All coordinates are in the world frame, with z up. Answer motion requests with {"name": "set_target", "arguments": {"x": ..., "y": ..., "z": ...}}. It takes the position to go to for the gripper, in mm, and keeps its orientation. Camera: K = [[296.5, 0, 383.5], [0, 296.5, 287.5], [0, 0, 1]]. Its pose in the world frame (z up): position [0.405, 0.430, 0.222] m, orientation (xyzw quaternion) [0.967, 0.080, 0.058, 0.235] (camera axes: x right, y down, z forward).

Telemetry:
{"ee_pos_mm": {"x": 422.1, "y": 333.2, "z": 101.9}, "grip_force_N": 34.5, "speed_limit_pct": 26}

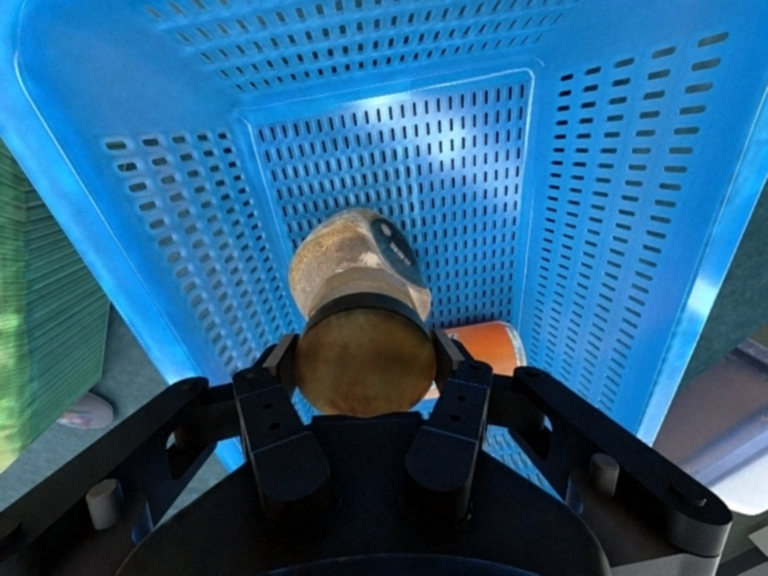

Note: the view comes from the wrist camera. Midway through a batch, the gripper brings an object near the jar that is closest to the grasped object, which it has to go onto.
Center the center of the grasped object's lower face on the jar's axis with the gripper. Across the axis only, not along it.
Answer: {"name": "set_target", "arguments": {"x": 420.3, "y": 340.8, "z": 101.9}}
